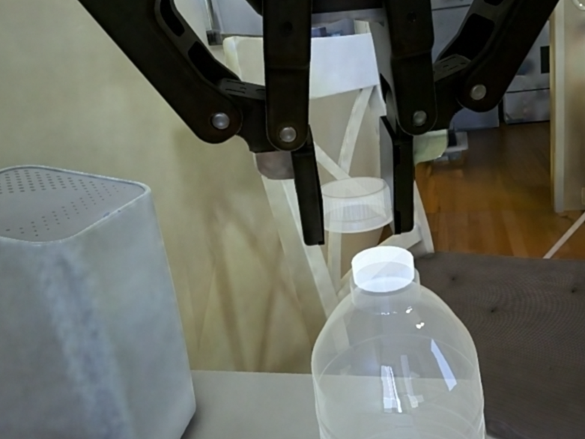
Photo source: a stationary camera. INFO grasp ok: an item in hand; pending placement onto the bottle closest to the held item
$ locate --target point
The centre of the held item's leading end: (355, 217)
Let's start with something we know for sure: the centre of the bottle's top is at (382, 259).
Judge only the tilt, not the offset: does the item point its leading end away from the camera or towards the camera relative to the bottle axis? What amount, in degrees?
0°
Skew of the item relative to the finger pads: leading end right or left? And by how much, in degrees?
0°
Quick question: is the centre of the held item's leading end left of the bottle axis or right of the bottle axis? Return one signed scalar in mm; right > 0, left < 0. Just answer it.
-7.6
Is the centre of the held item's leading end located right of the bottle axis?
No
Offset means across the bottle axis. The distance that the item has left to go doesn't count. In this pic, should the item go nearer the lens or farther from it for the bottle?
Nearer
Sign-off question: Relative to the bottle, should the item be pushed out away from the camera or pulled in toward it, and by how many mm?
In toward the camera, 3.9 mm
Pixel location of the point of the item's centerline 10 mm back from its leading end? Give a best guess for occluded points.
(353, 190)
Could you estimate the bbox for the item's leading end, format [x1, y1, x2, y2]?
[317, 204, 394, 233]
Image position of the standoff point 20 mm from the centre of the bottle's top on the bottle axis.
(376, 206)
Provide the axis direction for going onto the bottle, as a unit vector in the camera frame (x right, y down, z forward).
[0.12, 0.96, 0.25]
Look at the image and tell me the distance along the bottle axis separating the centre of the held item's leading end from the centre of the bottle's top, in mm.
15.3 mm
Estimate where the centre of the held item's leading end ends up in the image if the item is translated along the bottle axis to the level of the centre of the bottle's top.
(360, 256)
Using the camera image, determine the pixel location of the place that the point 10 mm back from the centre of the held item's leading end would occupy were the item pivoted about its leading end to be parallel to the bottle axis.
(352, 190)
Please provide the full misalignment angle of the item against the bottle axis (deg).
1°
